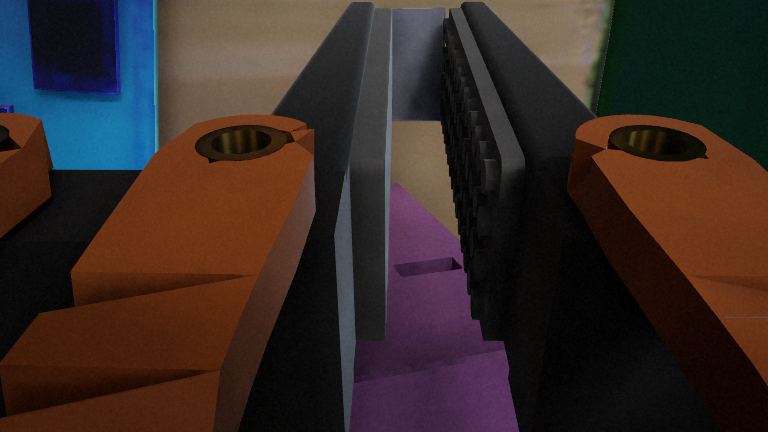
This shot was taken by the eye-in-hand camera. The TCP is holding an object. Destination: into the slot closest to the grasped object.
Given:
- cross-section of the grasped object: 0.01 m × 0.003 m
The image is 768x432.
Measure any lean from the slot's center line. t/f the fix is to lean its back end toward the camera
true

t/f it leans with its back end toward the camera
false

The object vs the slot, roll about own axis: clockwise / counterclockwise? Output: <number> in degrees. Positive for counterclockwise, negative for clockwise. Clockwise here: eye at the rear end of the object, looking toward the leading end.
-26

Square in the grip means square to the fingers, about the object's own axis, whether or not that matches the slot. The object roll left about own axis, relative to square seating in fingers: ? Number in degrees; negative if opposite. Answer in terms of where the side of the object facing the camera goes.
9

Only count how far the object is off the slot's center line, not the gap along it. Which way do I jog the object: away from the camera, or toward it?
away

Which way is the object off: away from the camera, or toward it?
toward
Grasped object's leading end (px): (416, 121)
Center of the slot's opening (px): (427, 266)
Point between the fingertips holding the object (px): (416, 68)
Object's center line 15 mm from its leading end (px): (417, 37)
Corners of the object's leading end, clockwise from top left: (388, 121), (390, 121), (443, 121), (442, 121)
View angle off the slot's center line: 66 deg
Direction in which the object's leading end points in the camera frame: [0.00, 0.99, 0.16]
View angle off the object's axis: 90 deg
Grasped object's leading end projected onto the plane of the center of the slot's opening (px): (416, 269)
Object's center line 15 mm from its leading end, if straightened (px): (415, 37)
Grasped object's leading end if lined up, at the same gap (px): (428, 119)
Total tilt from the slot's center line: 10 deg
